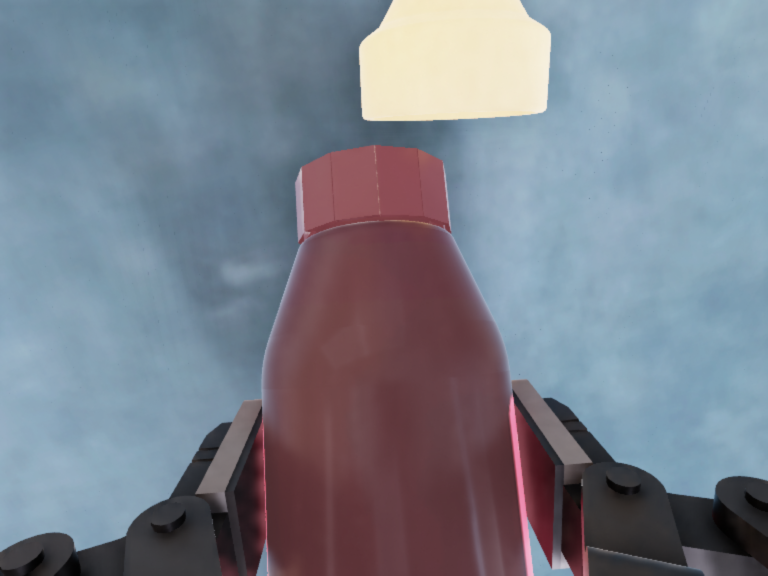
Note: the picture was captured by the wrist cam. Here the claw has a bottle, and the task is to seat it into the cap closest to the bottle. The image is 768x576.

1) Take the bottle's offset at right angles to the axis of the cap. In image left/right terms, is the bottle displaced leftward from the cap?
Yes
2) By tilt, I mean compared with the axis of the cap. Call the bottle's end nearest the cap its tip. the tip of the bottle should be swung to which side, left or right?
right
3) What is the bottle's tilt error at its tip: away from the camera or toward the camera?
The tip is off by 26° away from the camera.
